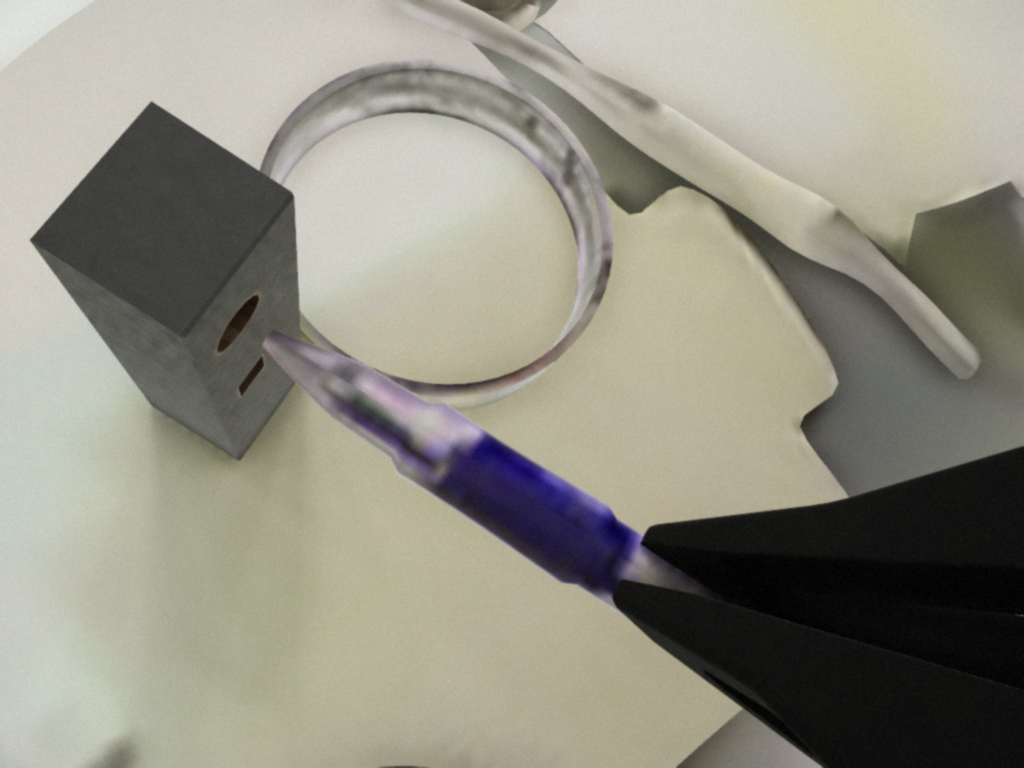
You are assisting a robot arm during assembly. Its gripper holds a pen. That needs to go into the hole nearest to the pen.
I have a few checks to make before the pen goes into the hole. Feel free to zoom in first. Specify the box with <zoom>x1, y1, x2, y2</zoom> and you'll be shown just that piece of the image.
<zoom>190, 160, 470, 440</zoom>
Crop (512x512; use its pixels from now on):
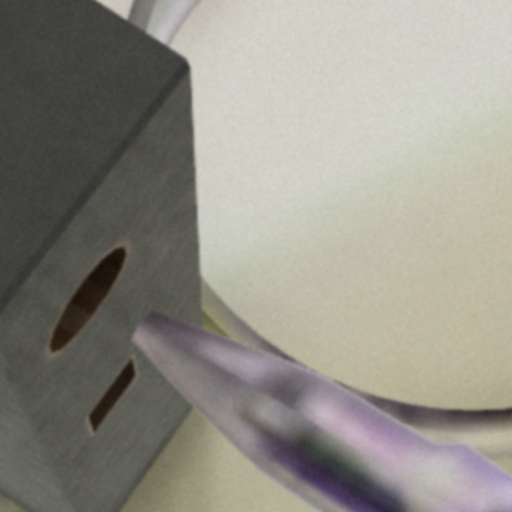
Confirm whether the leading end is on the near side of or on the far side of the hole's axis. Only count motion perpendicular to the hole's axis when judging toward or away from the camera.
near side
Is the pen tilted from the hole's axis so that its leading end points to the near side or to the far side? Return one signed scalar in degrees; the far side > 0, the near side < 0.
0
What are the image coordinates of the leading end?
(142, 325)
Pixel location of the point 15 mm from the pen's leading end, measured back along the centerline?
(303, 429)
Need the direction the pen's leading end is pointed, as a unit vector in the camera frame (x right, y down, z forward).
[-0.84, -0.54, -0.04]
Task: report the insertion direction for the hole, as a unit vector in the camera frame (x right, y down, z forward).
[-0.84, -0.54, -0.04]
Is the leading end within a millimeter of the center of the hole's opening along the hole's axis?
no
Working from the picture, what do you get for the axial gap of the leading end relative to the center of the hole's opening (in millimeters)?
5.3
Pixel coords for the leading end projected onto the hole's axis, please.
(144, 335)
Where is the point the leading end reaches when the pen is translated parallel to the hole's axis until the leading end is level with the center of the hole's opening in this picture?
(84, 288)
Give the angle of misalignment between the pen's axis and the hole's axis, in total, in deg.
0
